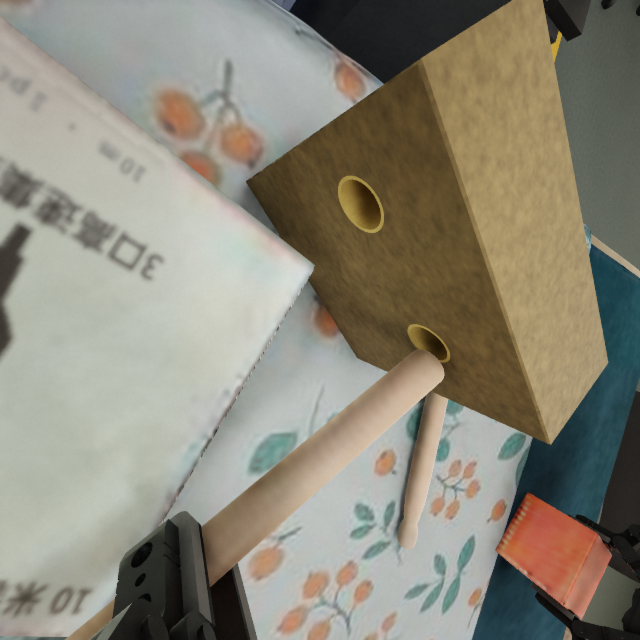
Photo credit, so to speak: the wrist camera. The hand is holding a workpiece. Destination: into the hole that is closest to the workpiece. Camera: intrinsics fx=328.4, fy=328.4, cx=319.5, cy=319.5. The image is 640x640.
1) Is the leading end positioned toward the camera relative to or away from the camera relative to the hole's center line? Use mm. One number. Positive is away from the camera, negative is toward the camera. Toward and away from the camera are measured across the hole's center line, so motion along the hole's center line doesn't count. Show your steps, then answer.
Leading end at (433, 360), hole at (427, 343)
Gap along the axis ≈ 2.1 mm
Pushed straight in, it lands at (436, 357)
Its miss has a component of 4.3 px away from the camera
Scale that way ≈ 1.09 px/mm
Offset = 4.3 / 1.09 = 3.9 mm
=> 3.9

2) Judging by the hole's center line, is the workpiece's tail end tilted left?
Yes
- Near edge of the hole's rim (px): (434, 335)
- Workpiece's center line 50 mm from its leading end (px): (342, 438)
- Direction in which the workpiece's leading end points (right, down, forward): [0.78, -0.56, 0.27]
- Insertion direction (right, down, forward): [0.72, -0.63, 0.29]
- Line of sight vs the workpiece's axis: 64 degrees
